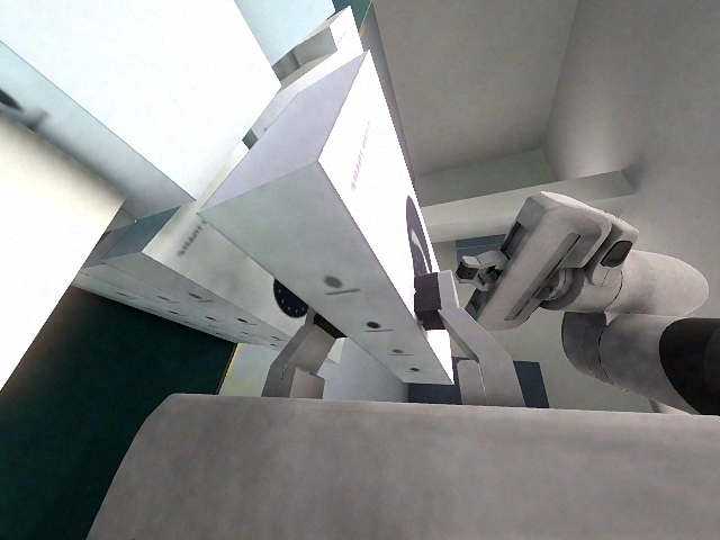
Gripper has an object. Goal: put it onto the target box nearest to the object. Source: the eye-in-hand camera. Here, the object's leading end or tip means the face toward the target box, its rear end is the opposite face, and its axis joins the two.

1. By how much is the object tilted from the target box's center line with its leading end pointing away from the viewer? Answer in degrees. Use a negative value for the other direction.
+1
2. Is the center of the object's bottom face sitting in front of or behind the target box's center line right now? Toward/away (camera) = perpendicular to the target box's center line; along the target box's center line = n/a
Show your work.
Leading end at (363, 274), target box at (301, 277)
Gap along the axis ≈ 53.4 mm
Pushed straight on, it lands at (290, 280)
Its miss has a component of 11.4 px toward the viewer
Scale that way ≈ 0.96 px/mm
Offset = 11.4 / 0.96 = 11.9 mm
Answer: in front
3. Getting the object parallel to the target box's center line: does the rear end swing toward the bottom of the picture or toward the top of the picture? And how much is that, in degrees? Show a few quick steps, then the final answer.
Leading end at (363, 274)
30 mm back along its center line: (416, 265)
If it were straight, that would be at (417, 269)
The difference has a component of 4.5 px toward the top of the picture
At about 1.93 px/mm, that's 4.5 / 1.93 = 2.3 mm
Its rear end leans asin(2.3 / 30) = 4° that way, so its leading end points toward the bottom of the picture
Answer: 4 degrees down
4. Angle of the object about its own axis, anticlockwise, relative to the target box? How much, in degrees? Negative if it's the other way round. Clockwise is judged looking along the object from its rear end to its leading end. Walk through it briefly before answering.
Across its leading end, its midline runs from (353, 342) to (370, 226)
Matched to the target box, that would run from (355, 343) to (369, 225)
So it's rolled about 2° clockwise
Answer: -2
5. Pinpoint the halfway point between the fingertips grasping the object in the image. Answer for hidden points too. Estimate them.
(380, 287)
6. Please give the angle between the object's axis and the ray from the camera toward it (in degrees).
66
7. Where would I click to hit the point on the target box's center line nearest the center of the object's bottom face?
(371, 271)
